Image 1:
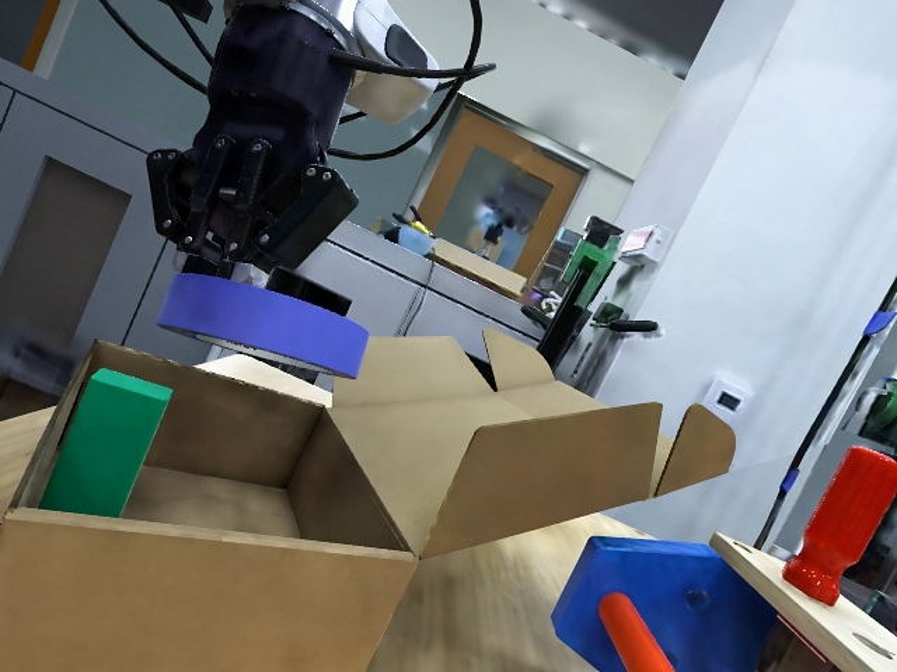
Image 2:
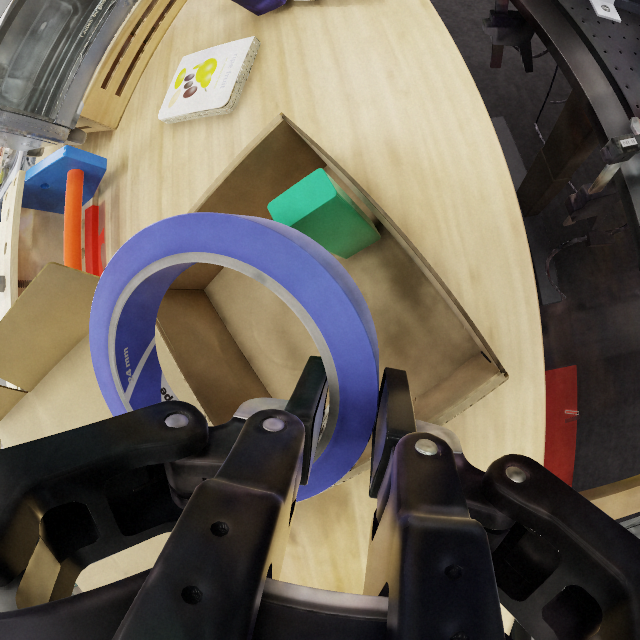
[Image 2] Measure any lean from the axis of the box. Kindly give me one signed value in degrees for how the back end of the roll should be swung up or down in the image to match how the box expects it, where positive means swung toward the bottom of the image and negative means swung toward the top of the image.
-15°

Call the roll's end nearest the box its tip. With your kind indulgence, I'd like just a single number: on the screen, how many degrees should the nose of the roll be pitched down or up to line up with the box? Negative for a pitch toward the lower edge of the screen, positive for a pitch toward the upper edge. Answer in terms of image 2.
-15°

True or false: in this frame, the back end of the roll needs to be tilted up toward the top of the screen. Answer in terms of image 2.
True

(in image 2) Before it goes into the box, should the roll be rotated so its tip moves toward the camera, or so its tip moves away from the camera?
It should be rotated so its tip moves toward the camera.

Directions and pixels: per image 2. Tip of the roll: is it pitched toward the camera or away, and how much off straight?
Away, 10°

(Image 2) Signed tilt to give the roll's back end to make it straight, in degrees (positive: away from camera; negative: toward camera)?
+10°

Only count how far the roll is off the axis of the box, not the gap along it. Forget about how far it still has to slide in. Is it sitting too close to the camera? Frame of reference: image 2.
Yes

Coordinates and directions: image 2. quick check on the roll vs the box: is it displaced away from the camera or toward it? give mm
toward the camera, 6.4 mm

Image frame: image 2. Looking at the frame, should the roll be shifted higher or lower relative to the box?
Higher

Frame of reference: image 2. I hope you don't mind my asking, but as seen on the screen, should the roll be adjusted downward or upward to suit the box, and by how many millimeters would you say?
Upward, 13.9 mm

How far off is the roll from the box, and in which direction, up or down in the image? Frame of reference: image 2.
13.9 mm down
